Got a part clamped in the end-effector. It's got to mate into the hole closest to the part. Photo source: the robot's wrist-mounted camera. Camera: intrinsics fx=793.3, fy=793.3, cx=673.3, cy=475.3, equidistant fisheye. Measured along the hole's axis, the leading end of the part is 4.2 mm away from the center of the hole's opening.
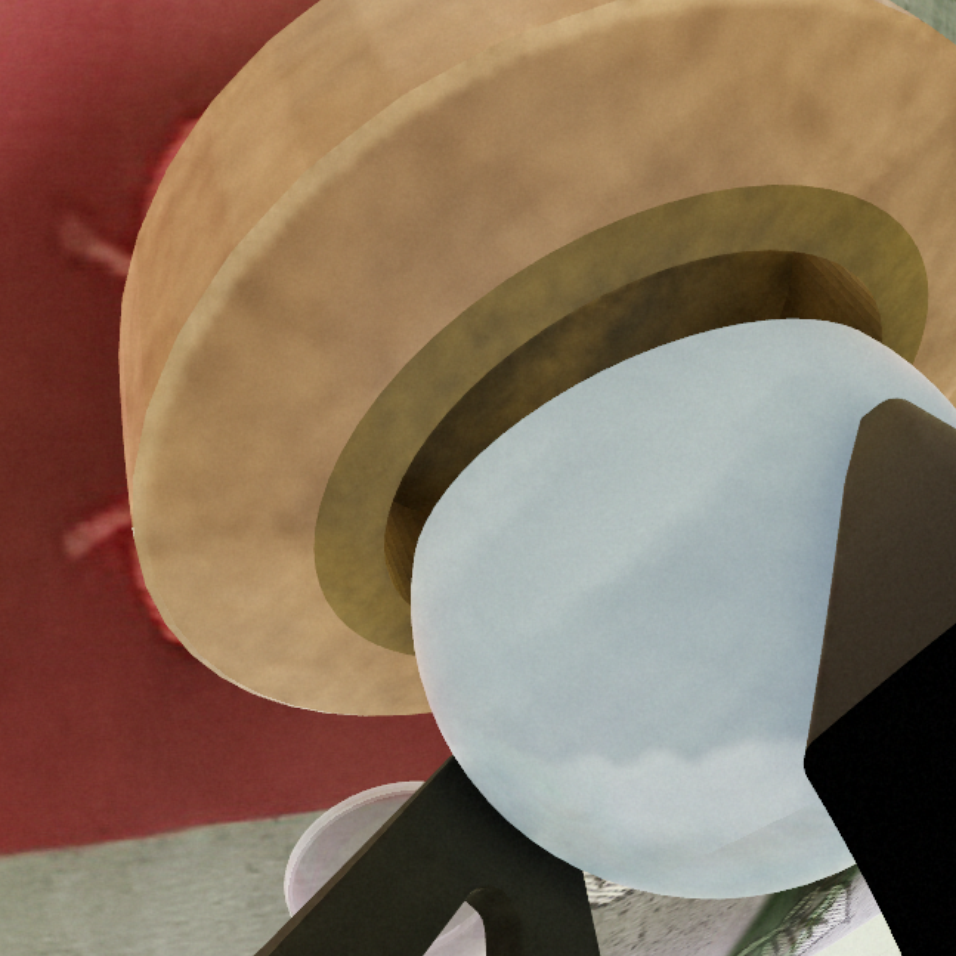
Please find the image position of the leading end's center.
(669, 502)
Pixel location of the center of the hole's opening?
(655, 473)
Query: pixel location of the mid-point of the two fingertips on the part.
(685, 651)
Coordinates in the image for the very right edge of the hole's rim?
(882, 330)
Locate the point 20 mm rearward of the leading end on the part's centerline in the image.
(750, 665)
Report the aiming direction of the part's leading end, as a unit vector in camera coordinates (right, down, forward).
[-0.41, -0.80, 0.45]
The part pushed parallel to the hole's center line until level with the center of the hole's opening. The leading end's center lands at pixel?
(651, 474)
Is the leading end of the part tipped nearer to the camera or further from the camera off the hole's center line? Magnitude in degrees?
1° nearer
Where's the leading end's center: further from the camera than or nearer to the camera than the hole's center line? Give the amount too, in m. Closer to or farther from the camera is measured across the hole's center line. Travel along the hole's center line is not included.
0.000 m
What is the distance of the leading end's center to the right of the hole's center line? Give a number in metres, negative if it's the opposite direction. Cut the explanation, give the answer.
0.000
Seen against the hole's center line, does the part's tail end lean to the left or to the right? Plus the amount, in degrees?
5° left
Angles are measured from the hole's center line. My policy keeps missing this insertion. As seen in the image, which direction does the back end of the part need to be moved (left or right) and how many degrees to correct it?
Right, 5 degrees
